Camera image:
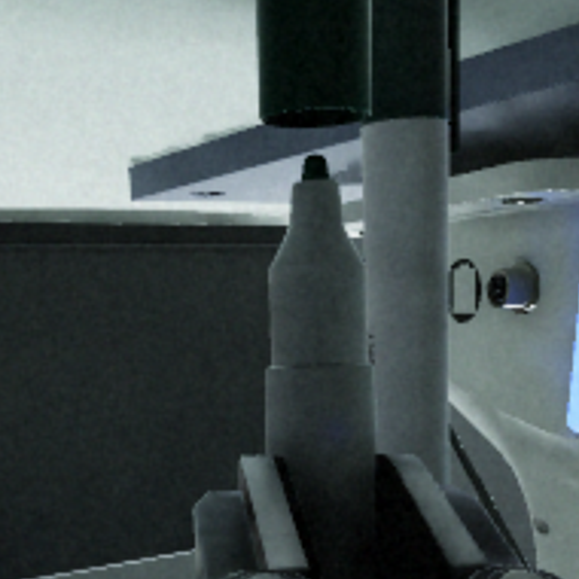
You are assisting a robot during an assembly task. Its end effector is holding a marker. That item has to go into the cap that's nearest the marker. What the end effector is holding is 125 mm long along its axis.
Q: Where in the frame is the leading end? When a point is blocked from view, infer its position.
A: (314, 154)
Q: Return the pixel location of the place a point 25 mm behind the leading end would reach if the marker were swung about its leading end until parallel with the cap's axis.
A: (321, 331)
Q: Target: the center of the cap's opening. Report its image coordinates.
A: (315, 117)
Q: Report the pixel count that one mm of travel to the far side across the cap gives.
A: 1.2
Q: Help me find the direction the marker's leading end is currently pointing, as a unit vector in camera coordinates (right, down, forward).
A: [-0.04, -0.99, -0.15]
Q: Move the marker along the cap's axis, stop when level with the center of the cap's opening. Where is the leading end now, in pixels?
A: (313, 118)
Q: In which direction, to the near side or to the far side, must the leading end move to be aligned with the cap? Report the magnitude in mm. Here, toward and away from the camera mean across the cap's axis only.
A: Can't tell exactly from this view: probably between 7.0 mm to the near side and 4.0 mm to the far side. I'd look again from closer, or from another side.
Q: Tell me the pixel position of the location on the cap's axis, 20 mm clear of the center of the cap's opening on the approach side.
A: (320, 262)
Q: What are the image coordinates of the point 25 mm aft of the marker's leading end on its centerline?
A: (319, 331)
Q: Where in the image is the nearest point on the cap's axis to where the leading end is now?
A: (316, 153)
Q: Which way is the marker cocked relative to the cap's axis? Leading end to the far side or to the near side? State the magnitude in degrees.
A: 4 degrees to the far side
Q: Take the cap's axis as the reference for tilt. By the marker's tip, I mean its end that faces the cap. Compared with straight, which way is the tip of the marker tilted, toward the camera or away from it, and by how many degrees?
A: Away from the camera, 4°
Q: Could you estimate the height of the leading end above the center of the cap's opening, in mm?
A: 4.9
